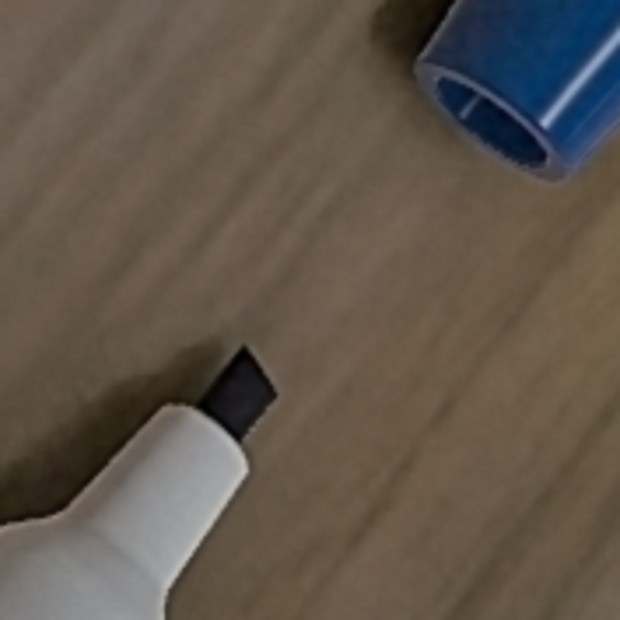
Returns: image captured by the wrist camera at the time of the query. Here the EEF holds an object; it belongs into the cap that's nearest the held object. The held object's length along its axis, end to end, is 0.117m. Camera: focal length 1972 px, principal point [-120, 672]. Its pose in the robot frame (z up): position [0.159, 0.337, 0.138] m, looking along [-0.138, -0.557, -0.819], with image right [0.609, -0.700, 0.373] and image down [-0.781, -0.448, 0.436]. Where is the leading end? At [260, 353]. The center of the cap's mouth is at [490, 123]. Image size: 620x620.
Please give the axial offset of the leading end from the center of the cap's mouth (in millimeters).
24.6 mm
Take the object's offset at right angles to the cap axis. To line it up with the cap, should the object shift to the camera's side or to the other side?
the camera's side
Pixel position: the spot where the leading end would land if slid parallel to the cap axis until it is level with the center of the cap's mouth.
[453, 109]
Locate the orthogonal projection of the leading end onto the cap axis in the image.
[291, 372]
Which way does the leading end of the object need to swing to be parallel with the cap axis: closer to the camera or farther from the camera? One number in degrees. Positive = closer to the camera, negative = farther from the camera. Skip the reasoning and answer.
17
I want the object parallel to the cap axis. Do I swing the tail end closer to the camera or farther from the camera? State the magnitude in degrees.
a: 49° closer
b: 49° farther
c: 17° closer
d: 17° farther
d
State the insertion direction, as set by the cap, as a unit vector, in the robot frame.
[1.00, 0.00, 0.00]
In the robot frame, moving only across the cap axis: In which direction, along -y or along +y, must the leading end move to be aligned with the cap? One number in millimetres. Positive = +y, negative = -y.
-0.4
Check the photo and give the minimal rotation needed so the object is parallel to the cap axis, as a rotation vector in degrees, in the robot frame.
[0, -13, 10]
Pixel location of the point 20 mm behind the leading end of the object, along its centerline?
[113, 536]
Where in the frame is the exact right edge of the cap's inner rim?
[544, 164]
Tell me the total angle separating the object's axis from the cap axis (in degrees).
17°
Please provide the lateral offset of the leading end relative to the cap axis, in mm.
4.4 mm
